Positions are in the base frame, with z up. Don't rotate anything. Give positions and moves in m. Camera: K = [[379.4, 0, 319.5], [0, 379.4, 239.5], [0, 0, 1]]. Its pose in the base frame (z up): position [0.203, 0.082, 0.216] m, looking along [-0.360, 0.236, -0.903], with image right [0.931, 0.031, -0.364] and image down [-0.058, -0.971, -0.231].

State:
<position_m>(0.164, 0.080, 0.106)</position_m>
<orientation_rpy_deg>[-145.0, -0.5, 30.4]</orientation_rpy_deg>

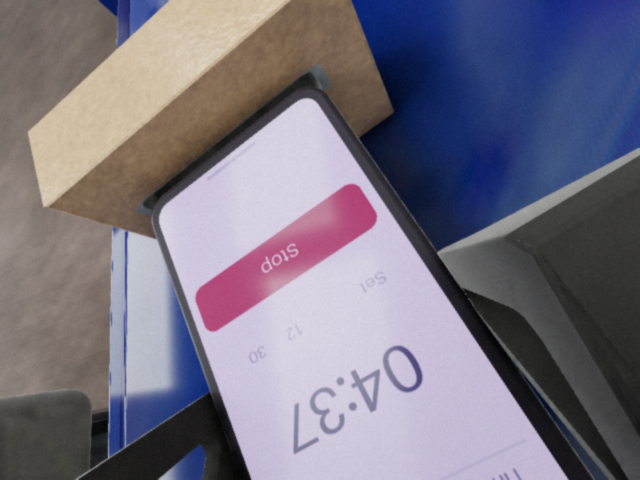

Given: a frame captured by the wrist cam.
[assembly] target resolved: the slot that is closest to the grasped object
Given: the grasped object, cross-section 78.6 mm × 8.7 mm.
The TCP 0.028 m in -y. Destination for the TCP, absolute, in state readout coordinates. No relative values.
(0.164, 0.052, 0.106)
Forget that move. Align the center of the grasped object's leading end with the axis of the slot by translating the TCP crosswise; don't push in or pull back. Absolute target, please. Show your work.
Now at (0.164, 0.080, 0.106)
Move by (-0.002, -0.001, -0.006)
x: 0.164 - 0.002 = 0.162
y: 0.080 - 0.001 = 0.079
z: 0.106 - 0.006 = 0.100
Answer: (0.162, 0.079, 0.100)
